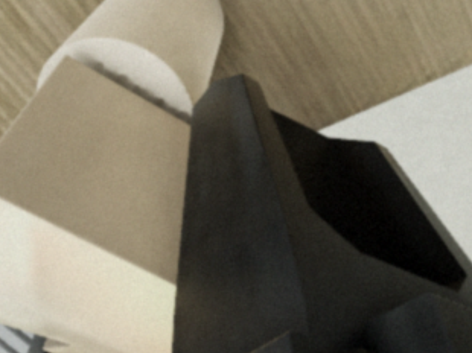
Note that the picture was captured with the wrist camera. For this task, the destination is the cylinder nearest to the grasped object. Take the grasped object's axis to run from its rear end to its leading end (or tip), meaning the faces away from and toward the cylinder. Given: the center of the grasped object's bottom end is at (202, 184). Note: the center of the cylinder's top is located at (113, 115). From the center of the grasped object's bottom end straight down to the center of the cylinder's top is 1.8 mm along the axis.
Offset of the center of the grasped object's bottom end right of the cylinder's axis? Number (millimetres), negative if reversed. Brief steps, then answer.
Leading end at (202, 184), cylinder at (113, 115)
Gap along the axis ≈ 1.8 mm
Pushed straight on, it lands at (203, 178)
Its miss has a component of 106.6 px right
Scale that way ≈ 5.47 px/mm
Offset = 106.6 / 5.47 = 19.5 mm
Answer: 19.5
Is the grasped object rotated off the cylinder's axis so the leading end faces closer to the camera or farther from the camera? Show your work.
If it were straight, the grasped object would be seen about 41° from end-on
It's seen about 45° from end-on
Its rear end leans 45 - 41 = 4° farther from the camera, so its leading end points closer to the camera
Answer: Closer
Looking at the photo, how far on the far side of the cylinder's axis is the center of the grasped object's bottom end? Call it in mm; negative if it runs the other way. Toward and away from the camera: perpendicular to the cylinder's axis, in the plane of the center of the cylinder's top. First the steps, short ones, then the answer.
Leading end at (202, 184), cylinder at (113, 115)
Gap along the axis ≈ 1.8 mm
Pushed straight on, it lands at (203, 178)
Its miss has a component of 27.2 px farther from the camera
Scale that way ≈ 4.29 px/mm
Offset = 27.2 / 4.29 = 6.3 mm
Answer: 6.3
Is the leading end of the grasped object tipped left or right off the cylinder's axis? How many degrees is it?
Left, 1°
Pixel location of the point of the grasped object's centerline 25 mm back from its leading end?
(176, 305)
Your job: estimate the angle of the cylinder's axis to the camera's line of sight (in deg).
37°
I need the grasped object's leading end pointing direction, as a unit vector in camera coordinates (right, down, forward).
[0.18, -0.61, 0.77]
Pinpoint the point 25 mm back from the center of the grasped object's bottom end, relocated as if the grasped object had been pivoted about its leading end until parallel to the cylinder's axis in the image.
(176, 297)
